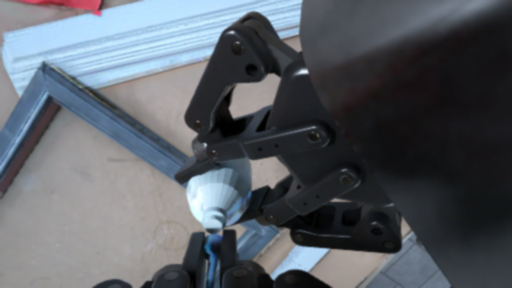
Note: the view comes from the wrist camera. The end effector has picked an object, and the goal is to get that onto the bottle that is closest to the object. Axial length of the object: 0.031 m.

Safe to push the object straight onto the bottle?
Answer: Not yet. Swing the object's rear end 4° away from the camera, pivoting on its leading end. Move the object 1.6 mm left and 9.0 mm towards the camera. Then guide it straight on.
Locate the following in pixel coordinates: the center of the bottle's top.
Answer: (213, 226)
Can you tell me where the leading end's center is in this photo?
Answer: (214, 245)
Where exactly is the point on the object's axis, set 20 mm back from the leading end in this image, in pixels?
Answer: (210, 270)
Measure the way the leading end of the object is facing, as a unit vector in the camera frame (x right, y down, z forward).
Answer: [-0.05, -0.27, 0.96]
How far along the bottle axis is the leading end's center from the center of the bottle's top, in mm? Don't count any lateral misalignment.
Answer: 2.8 mm
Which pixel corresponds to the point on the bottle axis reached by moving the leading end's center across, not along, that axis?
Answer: (212, 229)
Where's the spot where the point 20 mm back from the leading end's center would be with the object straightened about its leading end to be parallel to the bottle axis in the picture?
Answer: (210, 273)
